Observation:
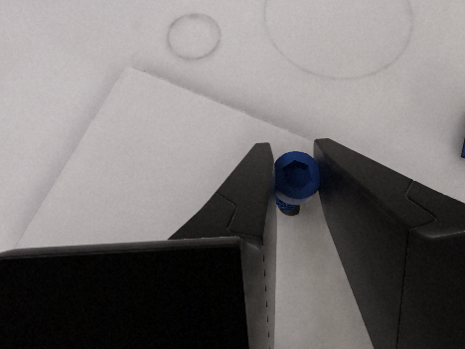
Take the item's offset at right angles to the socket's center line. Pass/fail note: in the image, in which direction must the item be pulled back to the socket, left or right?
Right
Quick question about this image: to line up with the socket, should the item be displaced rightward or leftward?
It should be displaced rightward.
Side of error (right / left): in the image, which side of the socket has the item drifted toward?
Left
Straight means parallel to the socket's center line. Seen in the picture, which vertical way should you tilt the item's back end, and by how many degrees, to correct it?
Down, 3°
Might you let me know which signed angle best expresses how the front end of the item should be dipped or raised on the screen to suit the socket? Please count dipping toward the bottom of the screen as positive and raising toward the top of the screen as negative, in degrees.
-3°
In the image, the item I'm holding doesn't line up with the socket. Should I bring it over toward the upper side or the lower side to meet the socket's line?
lower
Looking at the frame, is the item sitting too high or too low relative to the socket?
Too high
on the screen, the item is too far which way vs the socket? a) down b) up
b
